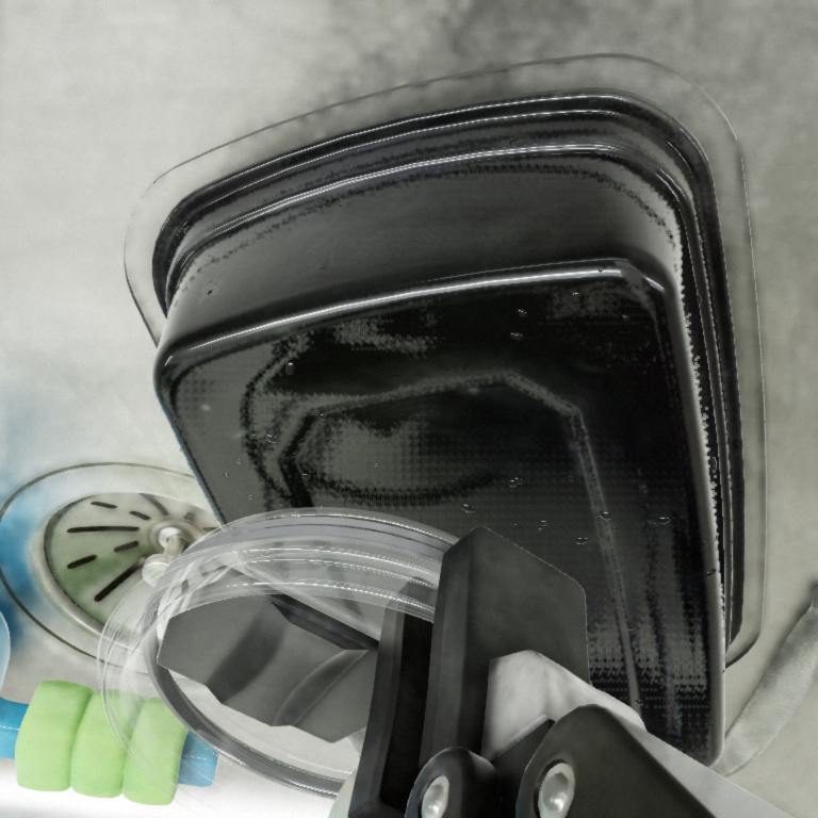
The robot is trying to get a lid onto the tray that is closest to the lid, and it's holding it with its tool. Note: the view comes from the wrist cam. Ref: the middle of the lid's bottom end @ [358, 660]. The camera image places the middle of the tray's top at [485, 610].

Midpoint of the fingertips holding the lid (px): [482, 593]
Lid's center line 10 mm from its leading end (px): [348, 706]
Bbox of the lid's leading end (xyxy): [155, 505, 571, 777]
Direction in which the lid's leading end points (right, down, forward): [0.14, -0.58, 0.80]
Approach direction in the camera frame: [0.07, -0.61, 0.79]
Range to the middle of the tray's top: 21.0 cm
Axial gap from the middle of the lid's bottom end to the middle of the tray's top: 37.4 mm
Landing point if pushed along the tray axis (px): [378, 521]
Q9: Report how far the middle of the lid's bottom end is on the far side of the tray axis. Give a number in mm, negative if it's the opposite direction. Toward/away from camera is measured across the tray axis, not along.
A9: -28.5
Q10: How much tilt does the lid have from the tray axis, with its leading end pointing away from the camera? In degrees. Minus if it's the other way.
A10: 1
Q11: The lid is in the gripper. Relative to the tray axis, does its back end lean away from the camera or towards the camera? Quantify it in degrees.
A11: 1° towards
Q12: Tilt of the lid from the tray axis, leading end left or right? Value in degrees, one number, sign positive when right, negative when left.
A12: 4
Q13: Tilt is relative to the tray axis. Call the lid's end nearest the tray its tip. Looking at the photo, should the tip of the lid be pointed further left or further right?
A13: It should be pointed further left.
